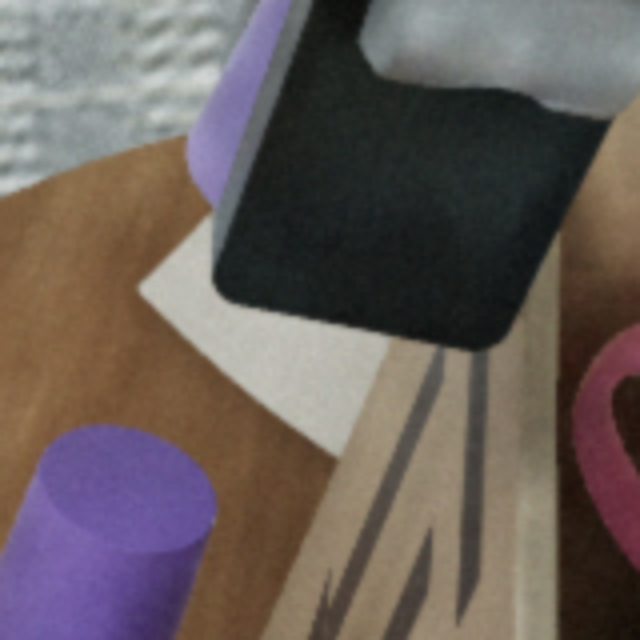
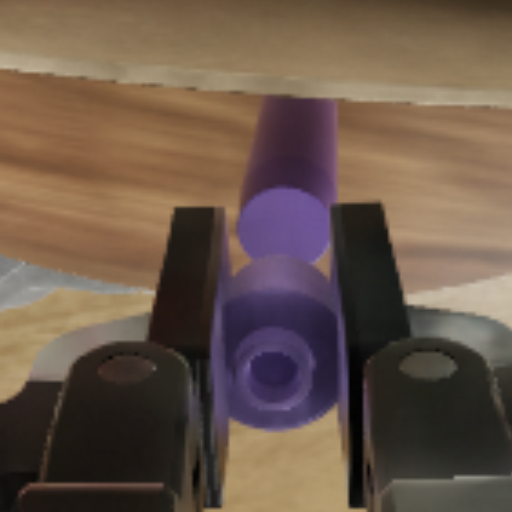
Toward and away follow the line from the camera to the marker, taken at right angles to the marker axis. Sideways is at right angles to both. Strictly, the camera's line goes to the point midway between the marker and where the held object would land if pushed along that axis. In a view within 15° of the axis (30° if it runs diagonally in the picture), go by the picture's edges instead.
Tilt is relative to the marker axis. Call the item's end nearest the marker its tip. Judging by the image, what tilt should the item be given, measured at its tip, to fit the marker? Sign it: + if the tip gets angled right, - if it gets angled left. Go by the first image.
11°
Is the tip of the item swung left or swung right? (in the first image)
It's swung left.
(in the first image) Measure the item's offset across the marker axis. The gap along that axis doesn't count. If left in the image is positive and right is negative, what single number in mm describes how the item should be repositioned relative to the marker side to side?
+2.4 mm
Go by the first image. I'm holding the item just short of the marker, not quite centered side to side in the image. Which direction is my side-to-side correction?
Leftward.
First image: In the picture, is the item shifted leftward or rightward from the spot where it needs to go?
It's shifted rightward.
